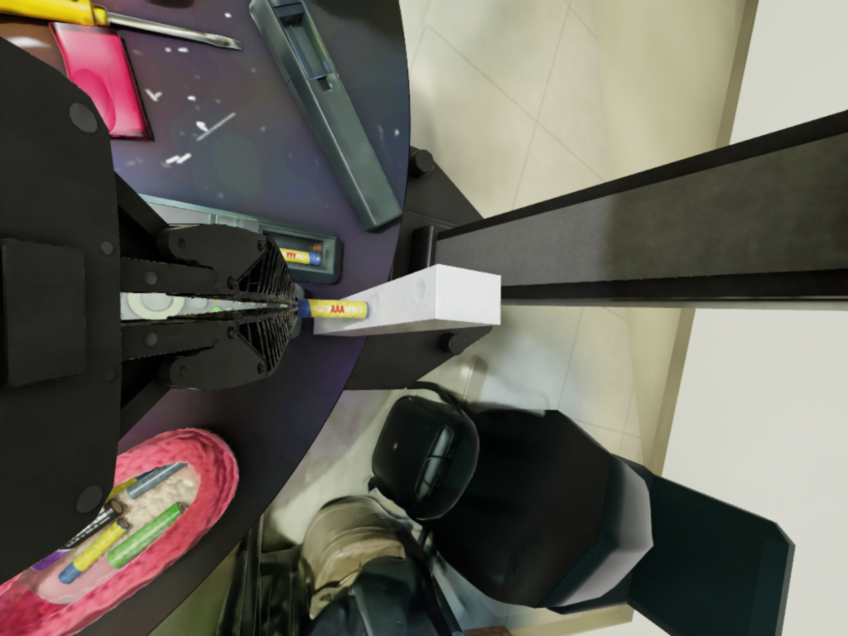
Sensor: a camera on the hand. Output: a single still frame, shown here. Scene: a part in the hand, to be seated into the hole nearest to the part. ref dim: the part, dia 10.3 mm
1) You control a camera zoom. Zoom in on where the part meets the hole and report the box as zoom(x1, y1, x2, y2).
zoom(290, 260, 410, 380)
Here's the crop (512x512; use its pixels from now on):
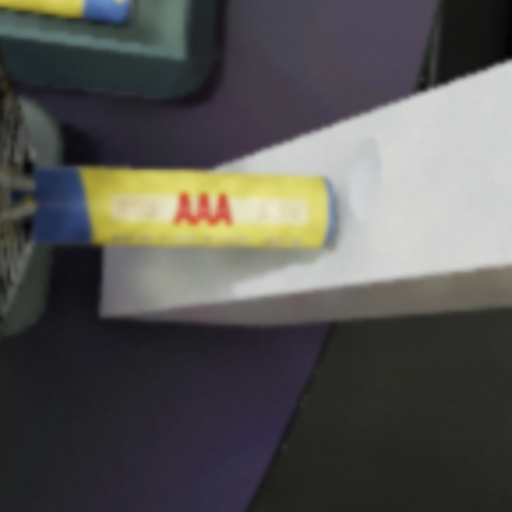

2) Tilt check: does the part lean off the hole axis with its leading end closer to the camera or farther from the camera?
Closer

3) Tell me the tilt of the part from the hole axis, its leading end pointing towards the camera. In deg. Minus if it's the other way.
8

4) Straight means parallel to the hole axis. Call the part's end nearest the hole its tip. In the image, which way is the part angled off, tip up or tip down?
Tip up

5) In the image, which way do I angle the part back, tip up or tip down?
Tip down

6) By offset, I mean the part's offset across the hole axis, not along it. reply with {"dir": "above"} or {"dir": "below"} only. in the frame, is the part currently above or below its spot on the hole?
{"dir": "below"}

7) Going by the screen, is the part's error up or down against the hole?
The error is down on the screen.

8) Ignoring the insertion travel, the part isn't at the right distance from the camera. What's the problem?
It's too far from the camera.

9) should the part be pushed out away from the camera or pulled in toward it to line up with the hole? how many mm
pulled in toward the camera, 7.1 mm

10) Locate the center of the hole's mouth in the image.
(364, 179)

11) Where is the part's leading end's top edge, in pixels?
(329, 175)

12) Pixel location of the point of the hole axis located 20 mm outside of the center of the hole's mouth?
(225, 163)

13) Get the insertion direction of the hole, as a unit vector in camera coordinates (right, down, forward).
[0.86, 0.08, 0.51]

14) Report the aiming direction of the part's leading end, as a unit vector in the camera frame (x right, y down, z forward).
[0.93, 0.02, 0.38]

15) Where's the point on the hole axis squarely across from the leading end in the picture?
(350, 177)

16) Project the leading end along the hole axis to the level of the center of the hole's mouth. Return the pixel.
(341, 213)
